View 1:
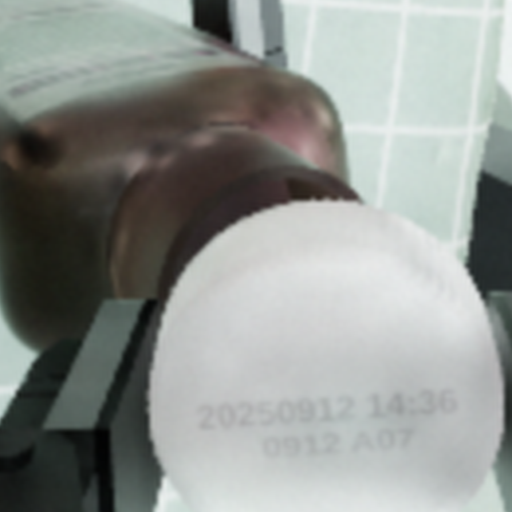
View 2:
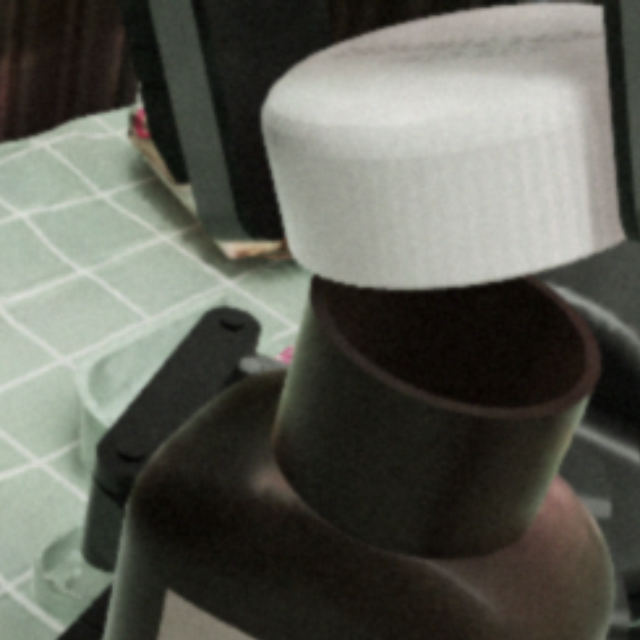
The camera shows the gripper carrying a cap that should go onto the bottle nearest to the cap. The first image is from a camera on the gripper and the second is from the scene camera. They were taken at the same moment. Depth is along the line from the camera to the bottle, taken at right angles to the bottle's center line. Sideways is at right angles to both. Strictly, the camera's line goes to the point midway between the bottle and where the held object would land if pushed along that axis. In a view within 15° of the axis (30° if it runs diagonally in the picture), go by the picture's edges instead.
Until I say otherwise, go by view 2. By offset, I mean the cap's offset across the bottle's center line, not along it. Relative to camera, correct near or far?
Far
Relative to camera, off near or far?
Near
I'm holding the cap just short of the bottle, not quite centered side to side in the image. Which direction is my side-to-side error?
Leftward.
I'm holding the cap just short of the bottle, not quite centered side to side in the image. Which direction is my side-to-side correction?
Rightward.
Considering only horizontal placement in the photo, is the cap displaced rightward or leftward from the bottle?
It's displaced leftward.
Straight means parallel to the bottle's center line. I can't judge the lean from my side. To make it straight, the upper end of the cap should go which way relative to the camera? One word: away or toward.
toward
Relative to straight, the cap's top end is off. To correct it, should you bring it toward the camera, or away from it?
toward
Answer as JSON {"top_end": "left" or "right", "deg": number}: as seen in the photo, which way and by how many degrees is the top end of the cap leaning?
{"top_end": "left", "deg": 27}
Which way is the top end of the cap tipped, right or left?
It's tipped left.
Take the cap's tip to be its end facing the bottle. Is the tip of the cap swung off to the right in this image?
Yes.
